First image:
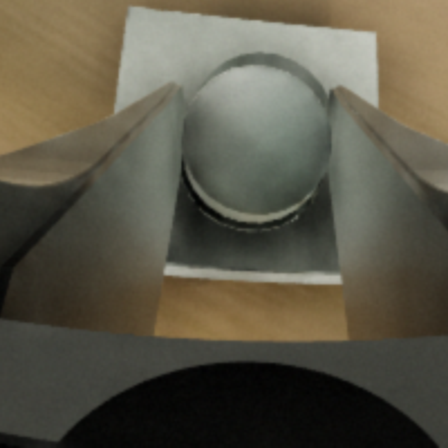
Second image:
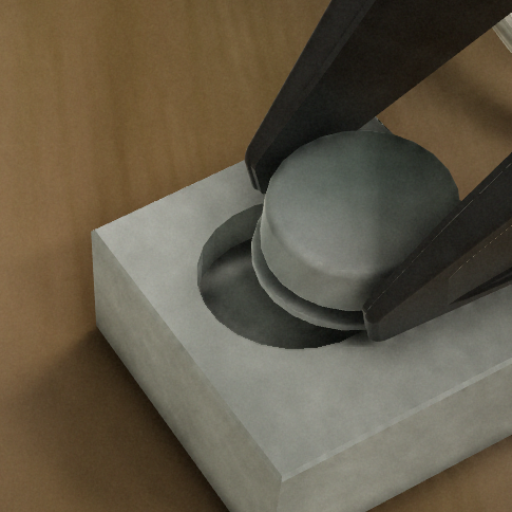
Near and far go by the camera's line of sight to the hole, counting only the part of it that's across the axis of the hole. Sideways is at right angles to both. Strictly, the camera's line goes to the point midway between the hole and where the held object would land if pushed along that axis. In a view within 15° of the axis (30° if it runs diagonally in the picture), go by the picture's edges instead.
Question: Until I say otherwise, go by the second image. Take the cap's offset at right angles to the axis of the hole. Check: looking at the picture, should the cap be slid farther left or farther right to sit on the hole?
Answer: Farther left

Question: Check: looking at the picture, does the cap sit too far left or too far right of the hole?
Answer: Too far right

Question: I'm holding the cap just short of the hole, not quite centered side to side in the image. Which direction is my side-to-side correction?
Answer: Leftward.

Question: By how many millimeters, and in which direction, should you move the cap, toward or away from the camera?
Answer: 3.5 mm toward the camera

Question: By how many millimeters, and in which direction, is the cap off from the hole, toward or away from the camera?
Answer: 3.5 mm away from the camera

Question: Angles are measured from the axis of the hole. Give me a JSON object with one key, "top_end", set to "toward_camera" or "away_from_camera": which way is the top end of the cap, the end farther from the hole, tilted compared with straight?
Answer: {"top_end": "toward_camera"}

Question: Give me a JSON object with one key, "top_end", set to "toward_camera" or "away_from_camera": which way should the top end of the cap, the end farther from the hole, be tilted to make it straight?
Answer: {"top_end": "away_from_camera"}
